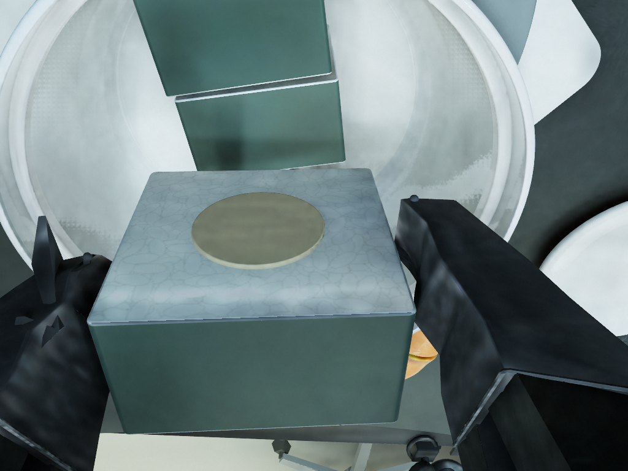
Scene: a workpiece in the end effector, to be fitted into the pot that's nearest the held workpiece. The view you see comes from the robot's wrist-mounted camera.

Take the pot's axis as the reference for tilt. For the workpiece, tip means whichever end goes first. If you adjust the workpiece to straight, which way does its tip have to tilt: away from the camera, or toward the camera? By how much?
Toward the camera, 6 degrees
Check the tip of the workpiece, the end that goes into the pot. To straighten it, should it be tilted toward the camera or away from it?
Toward the camera
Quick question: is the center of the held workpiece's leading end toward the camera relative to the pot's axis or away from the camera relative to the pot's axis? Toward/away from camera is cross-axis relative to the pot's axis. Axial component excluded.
Toward
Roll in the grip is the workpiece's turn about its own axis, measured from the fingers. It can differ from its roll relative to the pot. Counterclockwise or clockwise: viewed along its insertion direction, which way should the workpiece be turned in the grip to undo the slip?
It should be turned counterclockwise in the grip.
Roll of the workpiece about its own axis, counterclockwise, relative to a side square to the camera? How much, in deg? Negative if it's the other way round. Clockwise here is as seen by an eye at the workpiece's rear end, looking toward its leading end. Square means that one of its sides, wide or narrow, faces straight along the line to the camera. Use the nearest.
4
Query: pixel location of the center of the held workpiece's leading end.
(264, 219)
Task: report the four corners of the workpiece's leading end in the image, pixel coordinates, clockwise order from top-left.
(150, 171), (370, 167), (363, 261), (169, 267)
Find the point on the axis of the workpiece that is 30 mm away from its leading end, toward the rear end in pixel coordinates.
(260, 344)
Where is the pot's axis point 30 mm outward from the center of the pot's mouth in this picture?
(266, 318)
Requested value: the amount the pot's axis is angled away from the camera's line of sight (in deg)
38°
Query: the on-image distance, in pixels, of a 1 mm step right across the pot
4.5
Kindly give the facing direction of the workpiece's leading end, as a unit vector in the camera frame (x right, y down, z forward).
[-0.06, -0.57, 0.82]
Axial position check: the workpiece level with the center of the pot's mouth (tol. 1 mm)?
No
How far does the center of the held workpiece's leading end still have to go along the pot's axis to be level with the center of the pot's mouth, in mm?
19 mm
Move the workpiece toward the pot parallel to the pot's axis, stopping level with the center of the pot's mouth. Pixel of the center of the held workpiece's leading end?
(267, 162)
